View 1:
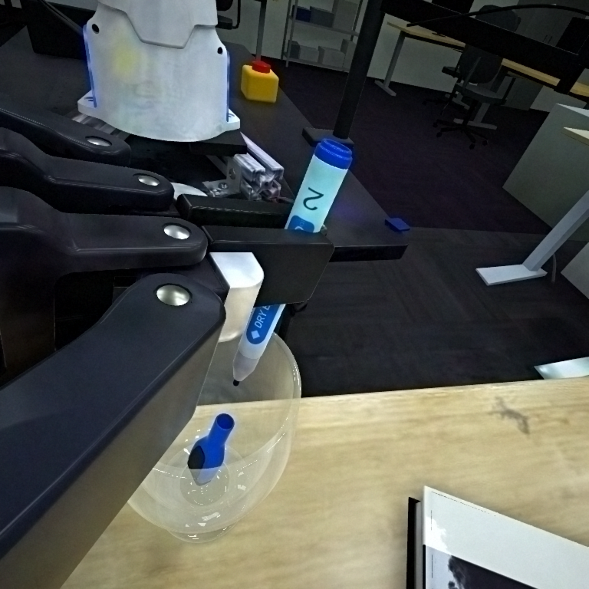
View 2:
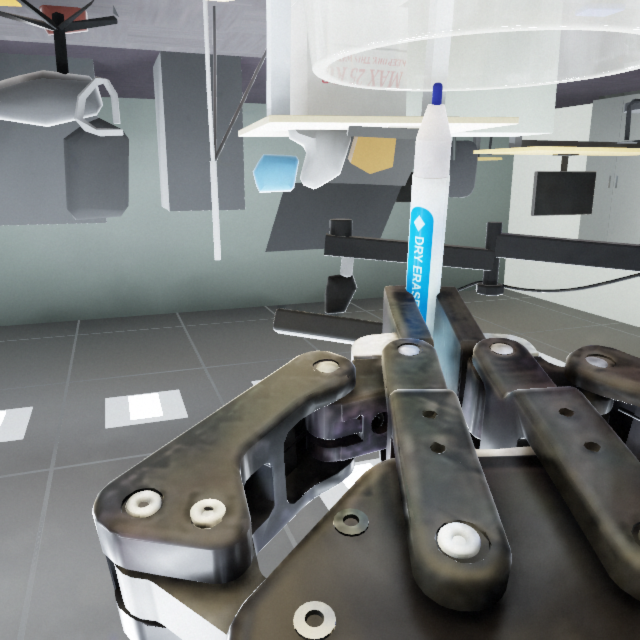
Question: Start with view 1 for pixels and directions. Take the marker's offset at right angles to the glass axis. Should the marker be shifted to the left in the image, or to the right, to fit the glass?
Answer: It should be shifted to the left.

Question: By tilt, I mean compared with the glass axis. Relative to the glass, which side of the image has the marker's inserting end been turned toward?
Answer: Left

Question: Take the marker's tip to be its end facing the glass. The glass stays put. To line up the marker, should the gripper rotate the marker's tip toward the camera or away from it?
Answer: Rotate the tip 4.9° away from the camera.

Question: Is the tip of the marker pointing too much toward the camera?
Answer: Yes

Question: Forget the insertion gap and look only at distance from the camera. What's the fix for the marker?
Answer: Move it away from the camera.

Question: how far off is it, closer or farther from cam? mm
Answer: closer, 4.4 mm

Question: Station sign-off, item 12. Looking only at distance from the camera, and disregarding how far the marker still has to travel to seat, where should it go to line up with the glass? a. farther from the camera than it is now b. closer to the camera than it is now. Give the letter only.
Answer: a
